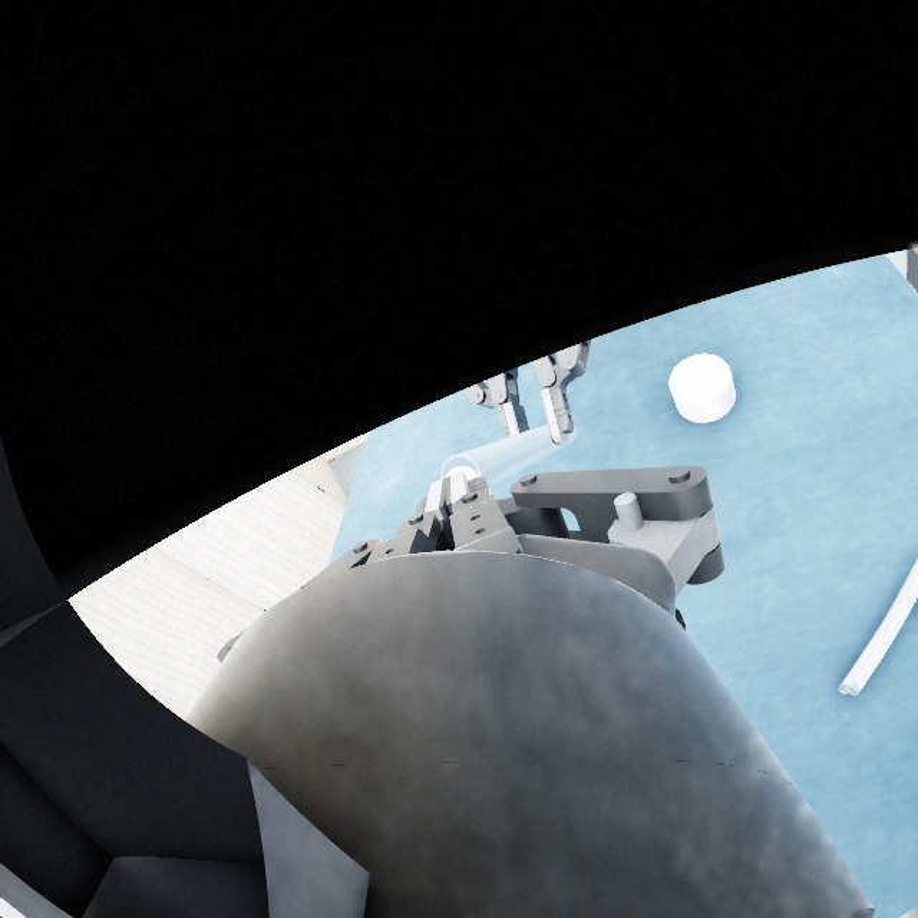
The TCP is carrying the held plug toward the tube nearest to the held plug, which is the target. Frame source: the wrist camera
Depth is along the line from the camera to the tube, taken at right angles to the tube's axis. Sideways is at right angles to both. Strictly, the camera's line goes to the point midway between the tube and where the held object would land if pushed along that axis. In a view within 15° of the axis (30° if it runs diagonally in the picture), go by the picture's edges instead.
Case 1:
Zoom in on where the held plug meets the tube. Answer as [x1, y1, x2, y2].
[390, 410, 540, 560]
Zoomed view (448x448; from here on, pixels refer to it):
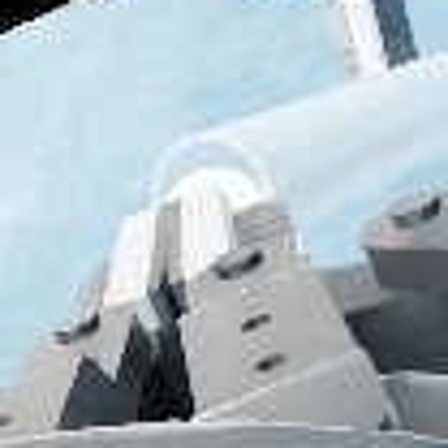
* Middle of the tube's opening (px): (212, 200)
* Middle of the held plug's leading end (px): (215, 215)
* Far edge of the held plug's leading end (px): (171, 240)
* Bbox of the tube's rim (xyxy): [160, 141, 265, 259]
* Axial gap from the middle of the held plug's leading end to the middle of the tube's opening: 5.8 mm
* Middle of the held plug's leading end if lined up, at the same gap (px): (194, 207)
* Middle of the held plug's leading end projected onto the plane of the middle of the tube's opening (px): (232, 207)
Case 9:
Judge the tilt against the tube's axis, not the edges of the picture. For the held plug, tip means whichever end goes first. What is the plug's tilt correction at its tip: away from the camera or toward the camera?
The tip needs 22° toward the camera.
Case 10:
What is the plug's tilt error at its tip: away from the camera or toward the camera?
The tip is off by 22° away from the camera.
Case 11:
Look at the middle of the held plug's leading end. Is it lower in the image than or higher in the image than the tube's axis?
Lower
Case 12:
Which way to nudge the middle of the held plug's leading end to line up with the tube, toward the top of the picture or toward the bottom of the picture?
Up
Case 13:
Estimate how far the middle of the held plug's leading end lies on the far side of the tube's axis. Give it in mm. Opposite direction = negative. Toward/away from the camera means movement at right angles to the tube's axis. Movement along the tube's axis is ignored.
-2.8
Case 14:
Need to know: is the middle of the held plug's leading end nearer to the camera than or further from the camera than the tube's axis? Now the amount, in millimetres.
Nearer, 2.8 mm
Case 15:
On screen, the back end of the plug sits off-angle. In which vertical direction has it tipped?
Down
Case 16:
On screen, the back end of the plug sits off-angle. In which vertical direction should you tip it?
Up
